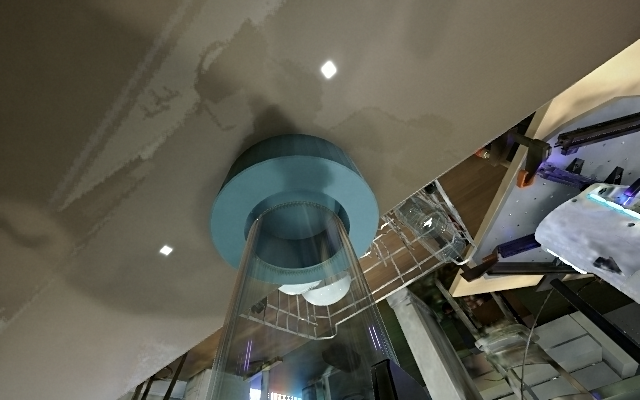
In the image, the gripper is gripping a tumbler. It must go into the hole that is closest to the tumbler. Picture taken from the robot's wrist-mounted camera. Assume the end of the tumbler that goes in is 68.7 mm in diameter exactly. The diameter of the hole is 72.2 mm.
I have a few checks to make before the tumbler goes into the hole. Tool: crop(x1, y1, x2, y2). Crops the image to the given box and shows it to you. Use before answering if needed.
crop(70, 40, 430, 400)
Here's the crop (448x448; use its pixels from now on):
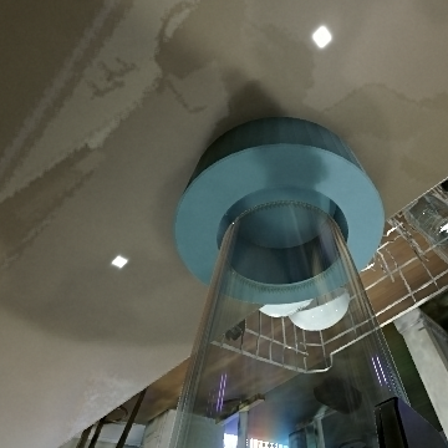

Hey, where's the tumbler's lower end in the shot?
(283, 248)

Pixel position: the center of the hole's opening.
(284, 241)

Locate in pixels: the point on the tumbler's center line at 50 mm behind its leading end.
(289, 336)

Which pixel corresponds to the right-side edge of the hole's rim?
(348, 235)

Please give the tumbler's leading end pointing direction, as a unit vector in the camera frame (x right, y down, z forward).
[-0.13, -0.55, 0.83]

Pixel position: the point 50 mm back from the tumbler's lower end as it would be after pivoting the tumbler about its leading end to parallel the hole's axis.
(290, 336)

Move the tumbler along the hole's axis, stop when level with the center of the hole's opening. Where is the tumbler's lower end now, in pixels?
(283, 245)

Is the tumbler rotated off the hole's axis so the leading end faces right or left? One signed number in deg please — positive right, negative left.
0

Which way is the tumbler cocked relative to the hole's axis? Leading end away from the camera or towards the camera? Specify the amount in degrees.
0°

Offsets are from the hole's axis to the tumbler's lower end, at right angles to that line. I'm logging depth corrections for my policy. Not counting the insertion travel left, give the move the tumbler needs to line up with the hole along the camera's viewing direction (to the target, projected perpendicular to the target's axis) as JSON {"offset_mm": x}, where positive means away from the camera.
{"offset_mm": -3}

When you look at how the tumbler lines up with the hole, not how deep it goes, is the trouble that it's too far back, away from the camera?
Yes

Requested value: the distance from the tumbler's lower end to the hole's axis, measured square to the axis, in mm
3 mm
